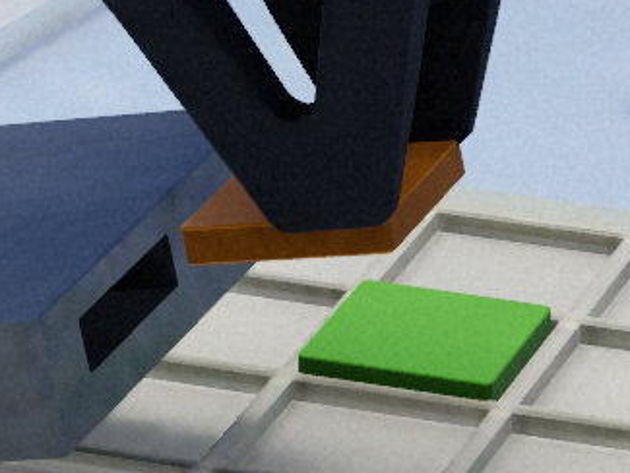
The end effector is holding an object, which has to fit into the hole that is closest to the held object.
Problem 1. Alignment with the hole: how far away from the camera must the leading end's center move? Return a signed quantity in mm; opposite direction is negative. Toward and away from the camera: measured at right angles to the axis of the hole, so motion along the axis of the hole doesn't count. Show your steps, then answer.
Leading end at (222, 206), hole at (129, 302)
Gap along the axis ≈ 8.2 mm
Pushed straight in, it lands at (158, 211)
Its miss has a component of 35.5 px away from the camera
Scale that way ≈ 3.55 px/mm
Offset = 35.5 / 3.55 = 10.0 mm
Final answer: -10.0
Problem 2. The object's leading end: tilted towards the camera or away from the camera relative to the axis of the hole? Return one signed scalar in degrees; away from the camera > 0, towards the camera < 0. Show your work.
If it were straight, the object would be seen about 66° from end-on
It's seen about 66° from end-on
Its rear end leans 66 - 66 = 0°
Final answer: 0
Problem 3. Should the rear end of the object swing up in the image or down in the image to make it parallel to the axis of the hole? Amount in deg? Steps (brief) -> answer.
Leading end at (222, 206)
20 mm back along its center line: (379, 197)
If it were straight, that would be at (380, 194)
The difference has a component of 2.3 px down in the image
At about 8.66 px/mm, that's 2.3 / 8.66 = 0.3 mm
Its rear end leans asin(0.3 / 20) = 1° that way, so its leading end points up in the image
Final answer: 1 degree up
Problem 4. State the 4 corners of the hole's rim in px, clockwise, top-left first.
(77, 319), (167, 232), (178, 285), (90, 374)
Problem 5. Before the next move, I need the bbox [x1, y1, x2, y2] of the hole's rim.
[77, 232, 178, 374]
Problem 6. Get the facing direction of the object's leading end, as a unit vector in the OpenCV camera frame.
[-0.91, 0.05, 0.41]
